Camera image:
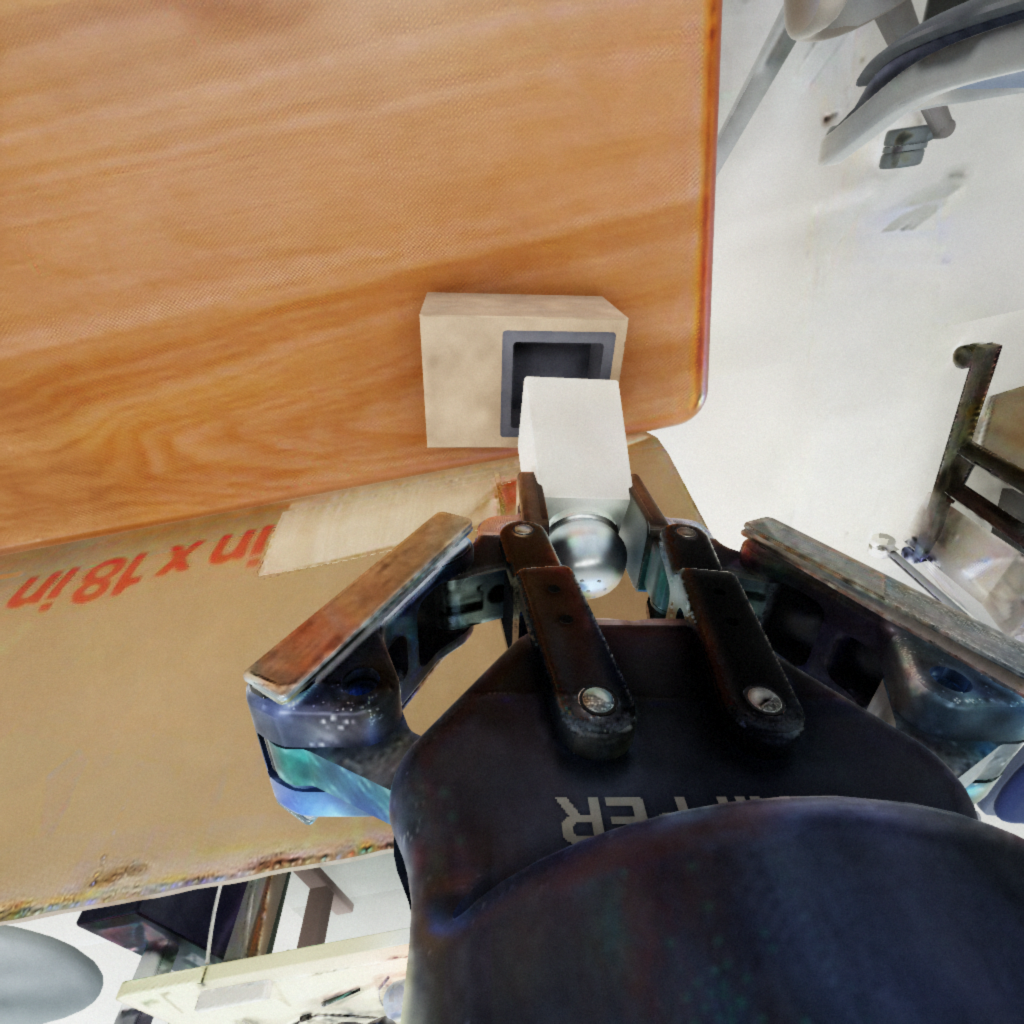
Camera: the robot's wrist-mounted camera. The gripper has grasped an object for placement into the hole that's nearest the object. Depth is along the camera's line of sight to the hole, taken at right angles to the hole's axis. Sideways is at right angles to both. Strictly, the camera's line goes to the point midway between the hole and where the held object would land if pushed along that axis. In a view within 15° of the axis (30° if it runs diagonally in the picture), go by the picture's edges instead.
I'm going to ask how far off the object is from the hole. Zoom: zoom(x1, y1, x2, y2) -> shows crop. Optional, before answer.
zoom(420, 280, 770, 630)
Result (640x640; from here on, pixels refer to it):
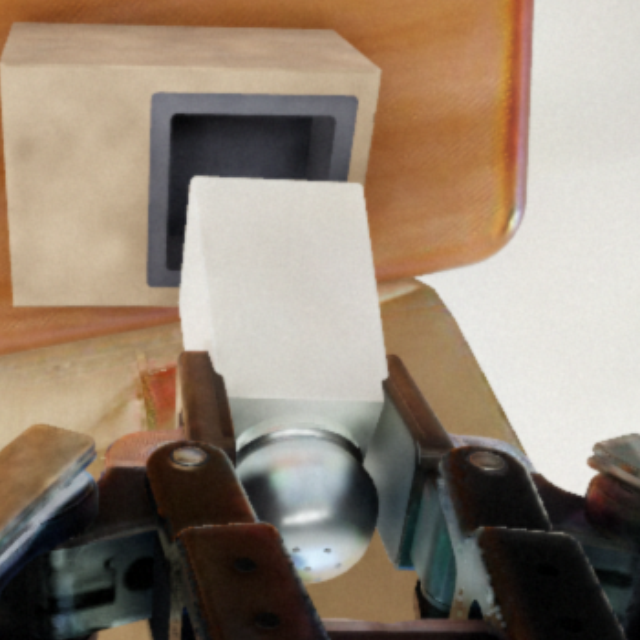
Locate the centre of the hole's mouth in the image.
(247, 196)
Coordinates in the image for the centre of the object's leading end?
(265, 246)
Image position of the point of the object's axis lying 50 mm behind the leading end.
(288, 426)
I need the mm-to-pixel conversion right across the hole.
4.6
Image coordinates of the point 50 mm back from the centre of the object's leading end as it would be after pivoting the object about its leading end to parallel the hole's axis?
(313, 359)
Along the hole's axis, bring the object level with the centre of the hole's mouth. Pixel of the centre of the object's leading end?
(255, 224)
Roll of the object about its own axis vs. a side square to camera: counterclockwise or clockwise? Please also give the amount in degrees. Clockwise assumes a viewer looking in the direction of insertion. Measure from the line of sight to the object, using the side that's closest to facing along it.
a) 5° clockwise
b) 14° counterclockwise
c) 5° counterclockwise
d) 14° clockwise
d
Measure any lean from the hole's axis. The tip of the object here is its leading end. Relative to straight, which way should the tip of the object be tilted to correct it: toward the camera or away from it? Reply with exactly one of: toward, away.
away
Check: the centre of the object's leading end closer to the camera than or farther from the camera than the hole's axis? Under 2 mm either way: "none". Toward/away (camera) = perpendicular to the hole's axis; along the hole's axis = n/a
farther
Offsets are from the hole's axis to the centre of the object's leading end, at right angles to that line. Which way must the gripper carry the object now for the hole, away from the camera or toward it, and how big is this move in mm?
Toward the camera, 7 mm.
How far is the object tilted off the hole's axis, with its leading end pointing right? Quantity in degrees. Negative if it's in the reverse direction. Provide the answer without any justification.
10
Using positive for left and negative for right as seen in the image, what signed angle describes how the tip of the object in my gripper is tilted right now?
-10°
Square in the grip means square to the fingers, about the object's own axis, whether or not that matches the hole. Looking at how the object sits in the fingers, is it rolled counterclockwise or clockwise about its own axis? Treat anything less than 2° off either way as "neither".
neither
